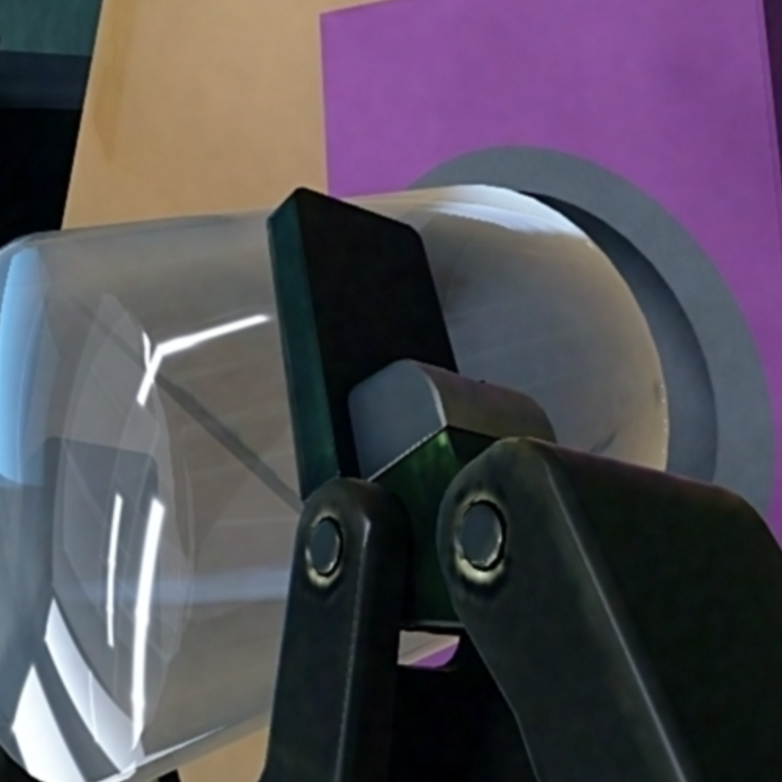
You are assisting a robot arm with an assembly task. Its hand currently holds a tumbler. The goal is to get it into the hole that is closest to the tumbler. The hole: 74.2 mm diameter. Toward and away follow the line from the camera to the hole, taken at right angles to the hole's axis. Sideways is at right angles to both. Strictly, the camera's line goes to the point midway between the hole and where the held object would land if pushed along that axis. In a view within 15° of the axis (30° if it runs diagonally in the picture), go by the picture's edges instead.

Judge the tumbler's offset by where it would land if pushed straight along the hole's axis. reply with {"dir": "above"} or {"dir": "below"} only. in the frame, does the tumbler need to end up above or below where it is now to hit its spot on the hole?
{"dir": "below"}
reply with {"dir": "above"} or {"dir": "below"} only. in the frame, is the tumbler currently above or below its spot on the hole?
{"dir": "above"}
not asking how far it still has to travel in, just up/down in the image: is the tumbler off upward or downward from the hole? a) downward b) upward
b
